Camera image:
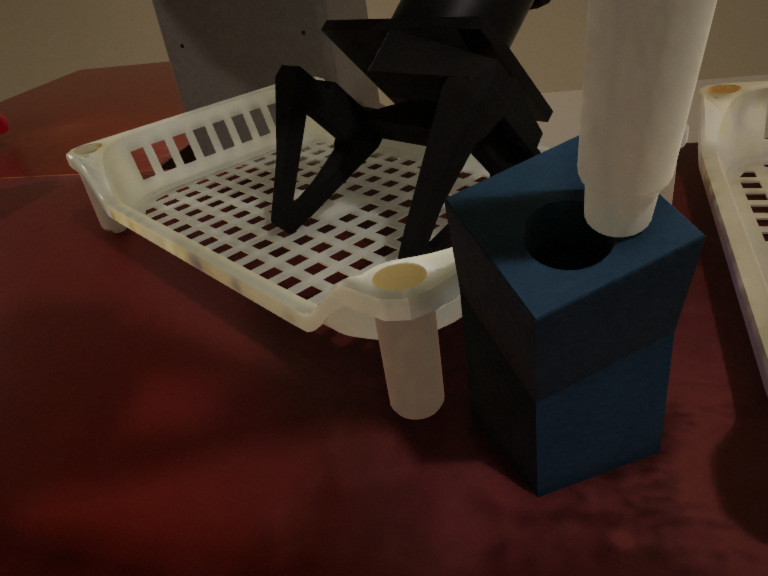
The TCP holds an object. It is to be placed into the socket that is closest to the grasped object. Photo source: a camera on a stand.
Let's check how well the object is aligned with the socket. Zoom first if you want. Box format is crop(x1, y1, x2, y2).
crop(368, 0, 768, 400)
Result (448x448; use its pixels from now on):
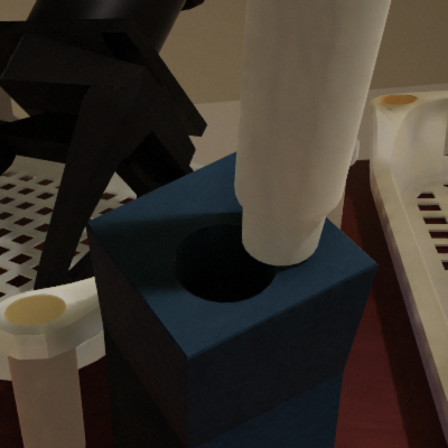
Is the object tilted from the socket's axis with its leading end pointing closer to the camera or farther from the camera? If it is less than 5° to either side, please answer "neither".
neither
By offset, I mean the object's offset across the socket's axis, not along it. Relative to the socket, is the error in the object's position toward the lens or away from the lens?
Away from the lens
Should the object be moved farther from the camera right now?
No
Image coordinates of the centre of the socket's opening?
[224, 261]
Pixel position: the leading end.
[279, 237]
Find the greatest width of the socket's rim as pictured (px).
106 px
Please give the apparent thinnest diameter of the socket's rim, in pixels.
78 px
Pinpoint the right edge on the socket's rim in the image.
[278, 265]
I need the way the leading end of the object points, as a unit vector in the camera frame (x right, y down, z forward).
[0.20, 0.56, 0.80]
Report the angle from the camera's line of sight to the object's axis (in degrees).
41°
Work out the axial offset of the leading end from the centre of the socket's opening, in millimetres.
1.3 mm
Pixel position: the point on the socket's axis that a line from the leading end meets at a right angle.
[224, 257]
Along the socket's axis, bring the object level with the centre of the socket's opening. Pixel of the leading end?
[279, 241]
